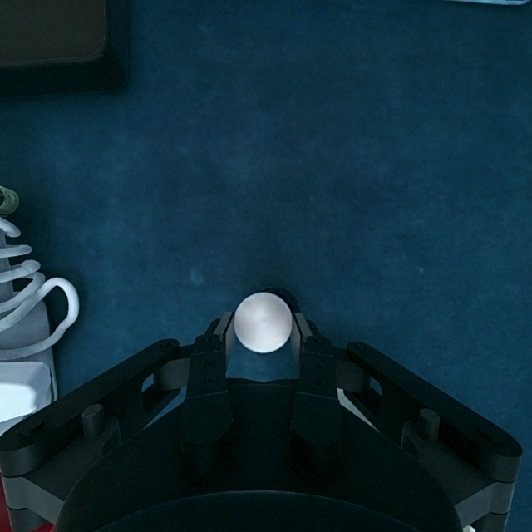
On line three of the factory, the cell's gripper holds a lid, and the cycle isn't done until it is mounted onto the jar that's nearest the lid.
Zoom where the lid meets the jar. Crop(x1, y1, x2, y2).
crop(200, 250, 330, 380)
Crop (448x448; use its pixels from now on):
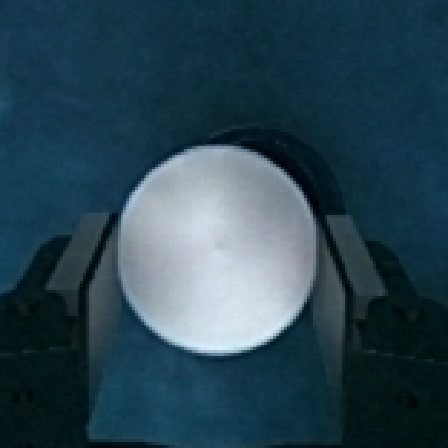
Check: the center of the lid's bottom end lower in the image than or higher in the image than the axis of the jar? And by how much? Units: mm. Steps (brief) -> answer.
Leading end at (217, 240), jar at (256, 224)
Gap along the axis ≈ 3.4 mm
Pushed straight on, it lands at (218, 238)
Its miss has a component of 14.1 px toward the bottom of the picture
Scale that way ≈ 4.73 px/mm
Offset = 14.1 / 4.73 = 3.0 mm
=> lower, 3.0 mm
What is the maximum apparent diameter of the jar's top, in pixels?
171 px
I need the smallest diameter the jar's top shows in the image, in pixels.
166 px
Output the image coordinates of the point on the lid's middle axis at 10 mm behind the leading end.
(217, 248)
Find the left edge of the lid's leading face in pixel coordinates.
(122, 240)
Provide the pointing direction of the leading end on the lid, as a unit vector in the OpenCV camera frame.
[-0.01, 0.09, 1.00]
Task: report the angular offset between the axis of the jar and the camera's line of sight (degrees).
8 degrees
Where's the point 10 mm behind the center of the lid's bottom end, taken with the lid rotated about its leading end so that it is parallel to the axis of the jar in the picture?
(217, 248)
